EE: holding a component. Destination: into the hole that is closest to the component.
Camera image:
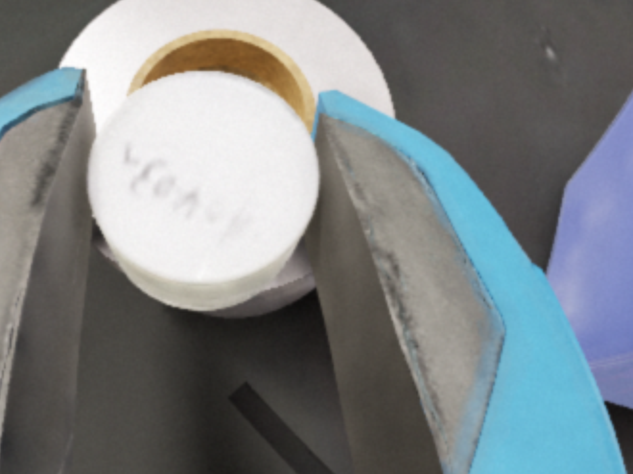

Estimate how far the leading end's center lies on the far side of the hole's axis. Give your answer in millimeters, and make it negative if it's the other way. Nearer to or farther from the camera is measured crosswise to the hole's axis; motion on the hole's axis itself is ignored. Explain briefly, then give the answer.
Leading end at (202, 212), hole at (220, 109)
Gap along the axis ≈ 6.2 mm
Pushed straight in, it lands at (202, 219)
Its miss has a component of 110.8 px nearer to the camera
Scale that way ≈ 4.11 px/mm
Offset = 110.8 / 4.11 = 27.0 mm
So: -27.0
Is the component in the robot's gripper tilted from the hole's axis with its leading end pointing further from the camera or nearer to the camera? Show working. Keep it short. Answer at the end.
If it were straight, the component would be seen about 13° from end-on
It's seen about 19° from end-on
Its rear end leans 19 - 13 = 6° further from the camera, so its leading end points nearer to the camera
So: nearer
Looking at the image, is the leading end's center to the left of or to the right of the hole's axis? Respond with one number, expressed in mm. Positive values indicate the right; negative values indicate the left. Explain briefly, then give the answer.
Leading end at (202, 212), hole at (220, 109)
Gap along the axis ≈ 6.2 mm
Pushed straight in, it lands at (202, 219)
Its miss has a component of 15.2 px to the left
Scale that way ≈ 4.35 px/mm
Offset = 15.2 / 4.35 = 3.5 mm
So: -3.5
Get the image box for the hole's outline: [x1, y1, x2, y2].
[135, 37, 305, 192]
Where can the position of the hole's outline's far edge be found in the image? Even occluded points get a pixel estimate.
(220, 37)
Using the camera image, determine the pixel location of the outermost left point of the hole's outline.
(134, 107)
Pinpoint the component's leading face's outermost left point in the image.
(106, 209)
